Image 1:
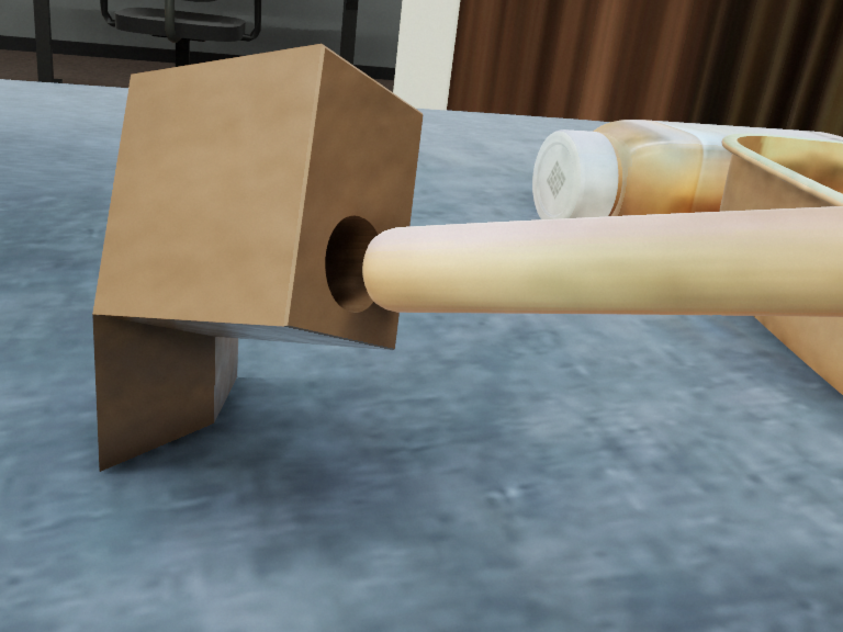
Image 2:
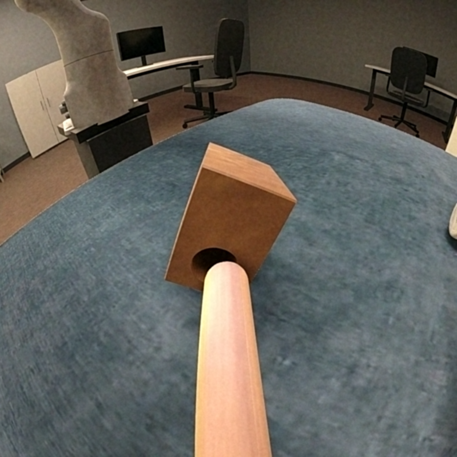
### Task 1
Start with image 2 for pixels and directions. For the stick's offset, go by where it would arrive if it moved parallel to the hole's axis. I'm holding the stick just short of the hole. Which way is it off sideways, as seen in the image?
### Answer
Right.

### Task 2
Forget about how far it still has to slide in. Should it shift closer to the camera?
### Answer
Yes

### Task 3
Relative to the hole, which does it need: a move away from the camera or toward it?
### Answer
toward
